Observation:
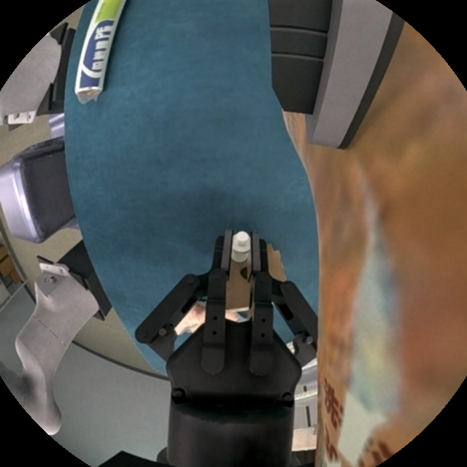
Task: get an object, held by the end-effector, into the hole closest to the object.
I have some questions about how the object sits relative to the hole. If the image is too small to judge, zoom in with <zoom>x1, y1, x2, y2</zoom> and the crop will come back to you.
<zoom>180, 190, 280, 290</zoom>
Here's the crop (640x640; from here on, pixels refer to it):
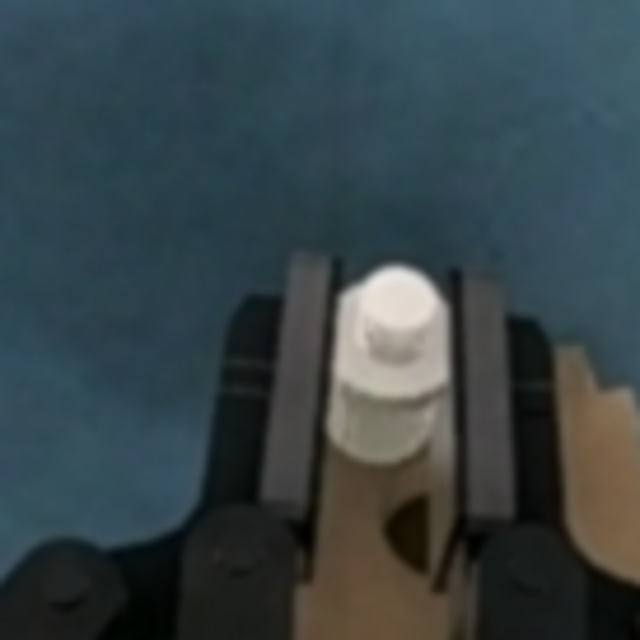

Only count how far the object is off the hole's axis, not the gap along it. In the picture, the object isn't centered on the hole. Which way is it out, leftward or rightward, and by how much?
Leftward, 11.2 mm

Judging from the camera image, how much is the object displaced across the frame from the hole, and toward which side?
11.2 mm toward the left

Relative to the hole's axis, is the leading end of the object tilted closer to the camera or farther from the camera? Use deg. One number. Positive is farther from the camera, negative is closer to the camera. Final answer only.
-8

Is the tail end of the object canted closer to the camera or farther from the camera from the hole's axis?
farther

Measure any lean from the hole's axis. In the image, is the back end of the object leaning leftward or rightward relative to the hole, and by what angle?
Rightward, 4°

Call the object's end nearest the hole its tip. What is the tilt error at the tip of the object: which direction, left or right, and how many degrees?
Left, 4°

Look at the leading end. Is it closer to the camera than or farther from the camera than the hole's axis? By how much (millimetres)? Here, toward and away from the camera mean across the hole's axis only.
farther, 7.3 mm

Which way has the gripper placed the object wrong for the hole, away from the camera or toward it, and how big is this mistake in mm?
Away from the camera, 7.3 mm.
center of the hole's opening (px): (446, 516)
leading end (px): (377, 418)
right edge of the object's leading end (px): (430, 426)
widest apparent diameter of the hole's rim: 133 px
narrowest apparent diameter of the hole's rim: 125 px
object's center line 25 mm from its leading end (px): (396, 312)
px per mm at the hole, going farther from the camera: 6.4
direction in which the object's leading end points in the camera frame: [-0.07, 0.61, 0.79]
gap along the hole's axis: 16.8 mm
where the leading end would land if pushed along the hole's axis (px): (376, 462)
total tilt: 9°
